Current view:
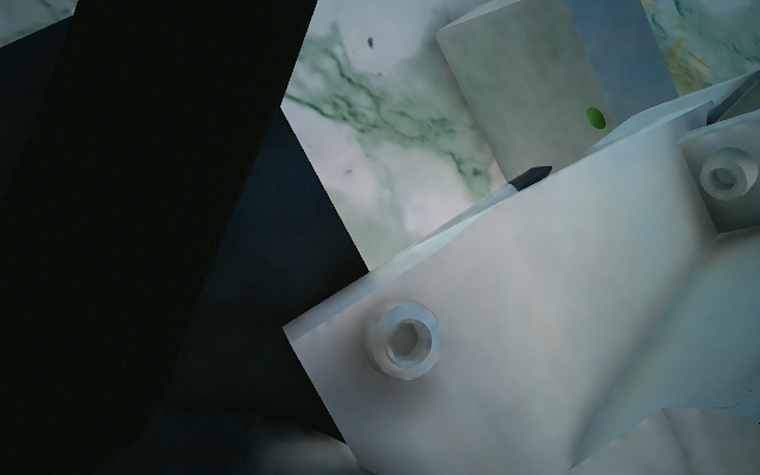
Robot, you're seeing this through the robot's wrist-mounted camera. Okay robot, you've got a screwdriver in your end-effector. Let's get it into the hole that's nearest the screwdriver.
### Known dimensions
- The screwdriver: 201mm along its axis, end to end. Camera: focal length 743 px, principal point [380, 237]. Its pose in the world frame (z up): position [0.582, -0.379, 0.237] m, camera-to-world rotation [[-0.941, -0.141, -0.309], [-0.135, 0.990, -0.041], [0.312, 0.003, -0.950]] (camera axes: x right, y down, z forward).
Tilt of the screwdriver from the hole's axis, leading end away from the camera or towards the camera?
away
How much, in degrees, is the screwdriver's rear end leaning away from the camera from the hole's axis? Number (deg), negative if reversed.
-10
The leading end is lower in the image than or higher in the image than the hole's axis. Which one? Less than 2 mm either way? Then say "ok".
lower
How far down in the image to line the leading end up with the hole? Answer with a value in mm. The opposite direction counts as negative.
-4.0
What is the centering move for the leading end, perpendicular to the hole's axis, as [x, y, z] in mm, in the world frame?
[2.5, -2.9, -1.5]
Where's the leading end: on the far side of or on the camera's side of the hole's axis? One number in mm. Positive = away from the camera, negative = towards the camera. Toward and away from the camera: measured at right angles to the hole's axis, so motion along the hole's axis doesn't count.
-0.6
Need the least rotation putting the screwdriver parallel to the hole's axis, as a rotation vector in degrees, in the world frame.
[-7, 8, 3]
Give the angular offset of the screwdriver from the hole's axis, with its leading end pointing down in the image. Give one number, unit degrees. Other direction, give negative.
1
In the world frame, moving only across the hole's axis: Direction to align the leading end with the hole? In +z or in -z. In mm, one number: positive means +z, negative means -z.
-1.5
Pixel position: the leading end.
[551, 167]
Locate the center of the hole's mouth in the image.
[596, 118]
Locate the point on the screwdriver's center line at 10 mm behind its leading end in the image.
[524, 184]
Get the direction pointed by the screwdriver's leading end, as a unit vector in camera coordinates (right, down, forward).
[0.76, -0.48, 0.43]
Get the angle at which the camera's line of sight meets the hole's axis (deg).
56
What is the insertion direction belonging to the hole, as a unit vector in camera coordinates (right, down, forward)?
[0.81, -0.53, 0.26]
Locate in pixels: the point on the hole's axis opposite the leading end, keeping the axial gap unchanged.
[541, 155]
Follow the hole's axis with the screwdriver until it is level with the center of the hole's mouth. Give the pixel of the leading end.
[605, 130]
